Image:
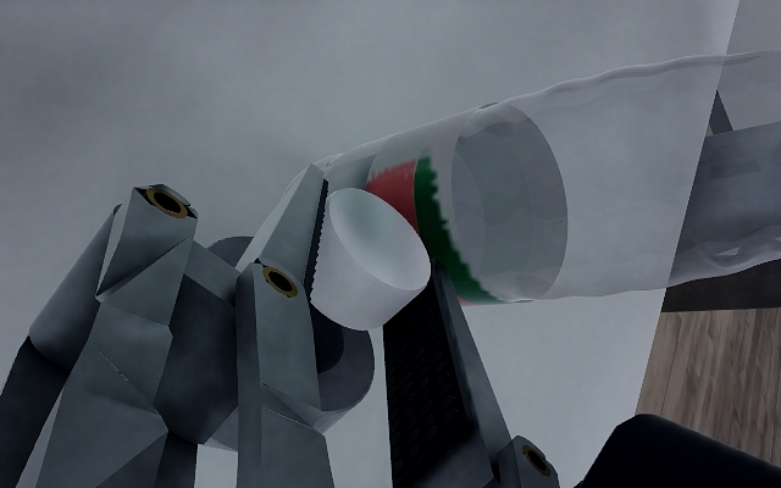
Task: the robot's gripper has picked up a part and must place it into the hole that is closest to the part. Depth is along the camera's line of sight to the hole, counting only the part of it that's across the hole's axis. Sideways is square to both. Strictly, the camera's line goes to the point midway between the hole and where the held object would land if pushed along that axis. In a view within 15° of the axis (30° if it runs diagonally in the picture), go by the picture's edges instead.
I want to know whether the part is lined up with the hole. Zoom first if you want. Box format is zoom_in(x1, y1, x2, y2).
zoom_in(140, 170, 450, 480)
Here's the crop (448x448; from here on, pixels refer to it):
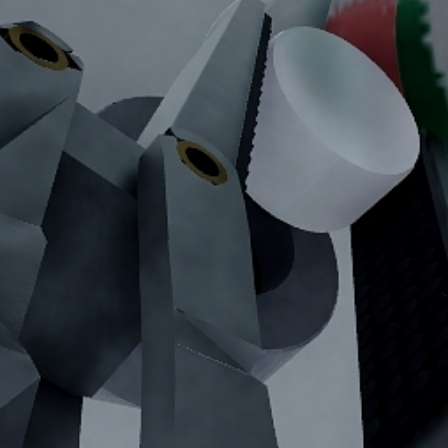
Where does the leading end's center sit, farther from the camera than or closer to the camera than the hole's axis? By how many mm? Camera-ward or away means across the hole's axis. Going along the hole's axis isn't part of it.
2.0 mm closer
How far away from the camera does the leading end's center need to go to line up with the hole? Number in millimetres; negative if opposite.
+2.0
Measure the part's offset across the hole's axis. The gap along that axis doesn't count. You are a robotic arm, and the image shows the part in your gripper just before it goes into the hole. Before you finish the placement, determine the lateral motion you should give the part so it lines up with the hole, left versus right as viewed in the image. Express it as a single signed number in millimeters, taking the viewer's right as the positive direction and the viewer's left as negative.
-2.1 mm
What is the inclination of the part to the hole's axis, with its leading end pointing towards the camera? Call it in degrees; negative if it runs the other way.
-3
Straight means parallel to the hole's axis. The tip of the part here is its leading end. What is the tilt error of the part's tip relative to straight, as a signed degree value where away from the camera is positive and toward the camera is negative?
+3°
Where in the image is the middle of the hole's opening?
(218, 213)
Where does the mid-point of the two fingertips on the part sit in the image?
(311, 113)
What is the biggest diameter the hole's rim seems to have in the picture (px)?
188
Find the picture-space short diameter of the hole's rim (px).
115
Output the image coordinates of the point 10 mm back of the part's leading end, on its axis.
(319, 126)
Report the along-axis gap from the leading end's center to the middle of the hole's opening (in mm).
20.9
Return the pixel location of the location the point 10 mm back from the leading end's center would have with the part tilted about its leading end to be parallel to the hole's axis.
(320, 125)
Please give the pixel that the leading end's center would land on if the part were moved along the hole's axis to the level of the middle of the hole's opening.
(222, 225)
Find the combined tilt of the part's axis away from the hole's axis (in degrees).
3
